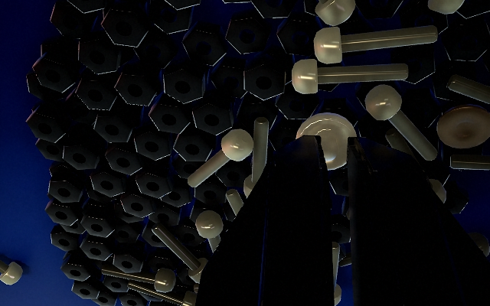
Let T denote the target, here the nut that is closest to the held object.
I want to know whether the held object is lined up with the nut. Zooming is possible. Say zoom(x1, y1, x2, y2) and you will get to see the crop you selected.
zoom(270, 90, 370, 190)
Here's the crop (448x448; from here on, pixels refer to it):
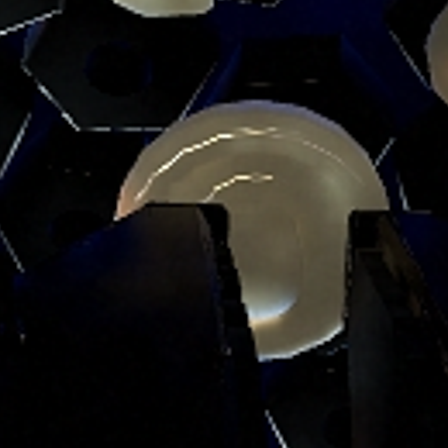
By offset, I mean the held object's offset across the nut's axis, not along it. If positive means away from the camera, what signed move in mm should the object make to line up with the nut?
-1 mm
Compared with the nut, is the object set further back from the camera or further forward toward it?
Further back
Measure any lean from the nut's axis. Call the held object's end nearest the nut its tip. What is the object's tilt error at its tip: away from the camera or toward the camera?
The tip is off by 14° away from the camera.
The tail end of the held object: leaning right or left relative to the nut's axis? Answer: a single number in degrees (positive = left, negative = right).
-5
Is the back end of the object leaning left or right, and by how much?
Right, 5°
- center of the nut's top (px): (297, 147)
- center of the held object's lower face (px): (250, 224)
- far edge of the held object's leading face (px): (248, 344)
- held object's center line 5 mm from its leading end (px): (258, 278)
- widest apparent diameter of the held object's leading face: 274 px
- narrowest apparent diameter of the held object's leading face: 241 px
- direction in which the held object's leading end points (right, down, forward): [0.06, -0.46, 0.89]
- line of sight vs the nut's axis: 39 degrees
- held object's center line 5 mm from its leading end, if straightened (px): (246, 302)
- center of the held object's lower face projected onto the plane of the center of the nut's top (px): (254, 158)
